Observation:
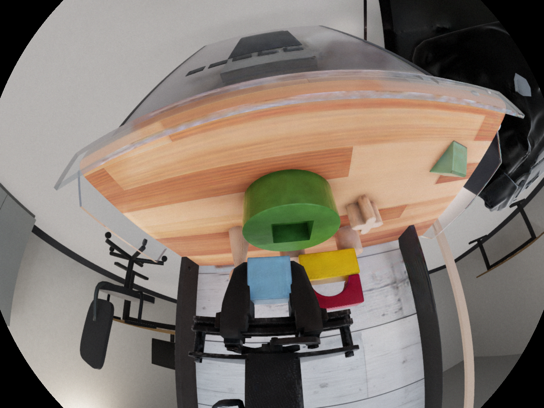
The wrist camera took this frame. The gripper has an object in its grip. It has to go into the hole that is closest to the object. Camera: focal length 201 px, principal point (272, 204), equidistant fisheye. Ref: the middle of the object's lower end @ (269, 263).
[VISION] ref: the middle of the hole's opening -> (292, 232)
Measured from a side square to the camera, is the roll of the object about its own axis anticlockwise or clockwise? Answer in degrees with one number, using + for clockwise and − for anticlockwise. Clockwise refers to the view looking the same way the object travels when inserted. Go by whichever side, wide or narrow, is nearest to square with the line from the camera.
-2
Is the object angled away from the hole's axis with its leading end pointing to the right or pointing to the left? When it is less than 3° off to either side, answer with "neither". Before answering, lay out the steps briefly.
Leading end at (269, 263)
20 mm back along its center line: (270, 289)
If it were straight, that would be at (271, 289)
The difference has a component of 0.4 px to the left
At about 1.43 px/mm, that's 0.4 / 1.43 = 0.3 mm
Its back end leans asin(0.3 / 20) = 1° that way, so its leading end points to the right
Answer: neither
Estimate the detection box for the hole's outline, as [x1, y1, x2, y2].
[270, 220, 314, 243]
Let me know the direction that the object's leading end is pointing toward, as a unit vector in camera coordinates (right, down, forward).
[-0.04, -0.81, 0.58]
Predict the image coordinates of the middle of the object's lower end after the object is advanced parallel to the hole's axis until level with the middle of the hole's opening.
(267, 235)
